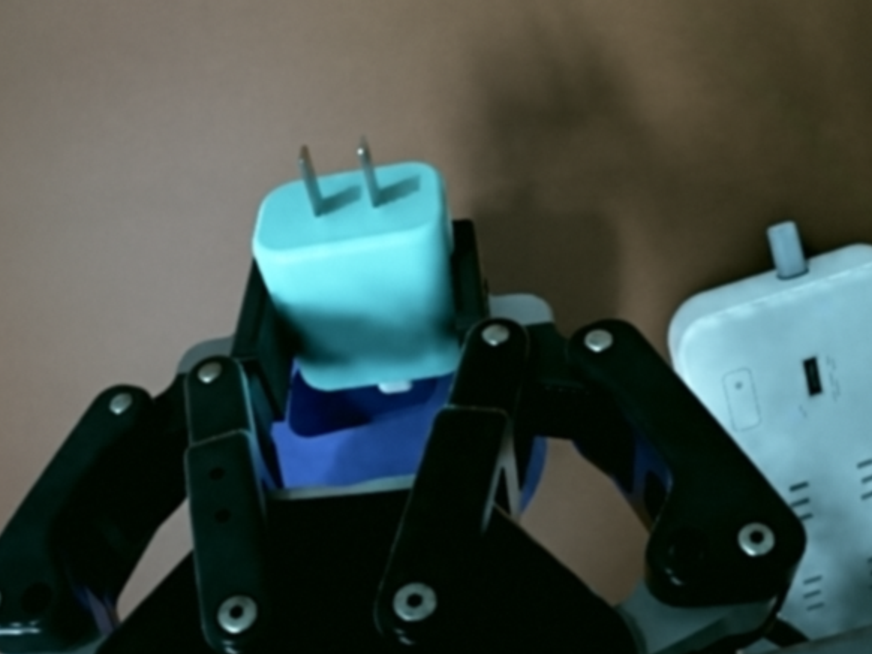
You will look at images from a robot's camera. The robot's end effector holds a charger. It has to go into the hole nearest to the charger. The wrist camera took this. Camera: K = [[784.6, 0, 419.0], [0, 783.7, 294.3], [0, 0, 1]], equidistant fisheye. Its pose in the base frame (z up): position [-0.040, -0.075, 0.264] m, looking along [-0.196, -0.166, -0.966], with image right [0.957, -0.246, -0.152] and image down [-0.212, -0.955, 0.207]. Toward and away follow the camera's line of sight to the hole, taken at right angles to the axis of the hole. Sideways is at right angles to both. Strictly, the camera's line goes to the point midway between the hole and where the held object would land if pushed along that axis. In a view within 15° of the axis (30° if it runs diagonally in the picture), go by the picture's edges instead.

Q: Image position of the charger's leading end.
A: (397, 386)
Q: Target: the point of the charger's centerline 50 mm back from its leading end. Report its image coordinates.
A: (357, 239)
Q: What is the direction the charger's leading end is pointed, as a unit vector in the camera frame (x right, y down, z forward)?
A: [0.16, 0.74, 0.66]
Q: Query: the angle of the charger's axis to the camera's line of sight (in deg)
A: 42.9°
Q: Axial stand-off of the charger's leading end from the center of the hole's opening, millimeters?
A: 1.4 mm
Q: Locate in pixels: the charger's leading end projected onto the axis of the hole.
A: (358, 378)
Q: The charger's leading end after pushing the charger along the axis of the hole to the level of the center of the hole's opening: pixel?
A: (399, 389)
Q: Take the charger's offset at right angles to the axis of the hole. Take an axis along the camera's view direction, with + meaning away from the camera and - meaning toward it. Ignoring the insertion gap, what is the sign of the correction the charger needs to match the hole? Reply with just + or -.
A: +
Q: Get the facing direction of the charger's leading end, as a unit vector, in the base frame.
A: [-0.13, -0.85, -0.51]
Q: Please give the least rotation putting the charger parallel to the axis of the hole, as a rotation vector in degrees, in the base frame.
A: [2, -6, 9]
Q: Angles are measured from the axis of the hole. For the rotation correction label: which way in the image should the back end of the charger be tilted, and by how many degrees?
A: Left, 10.4°
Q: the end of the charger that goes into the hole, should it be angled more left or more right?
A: right
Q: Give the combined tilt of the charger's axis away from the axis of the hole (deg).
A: 10.9°
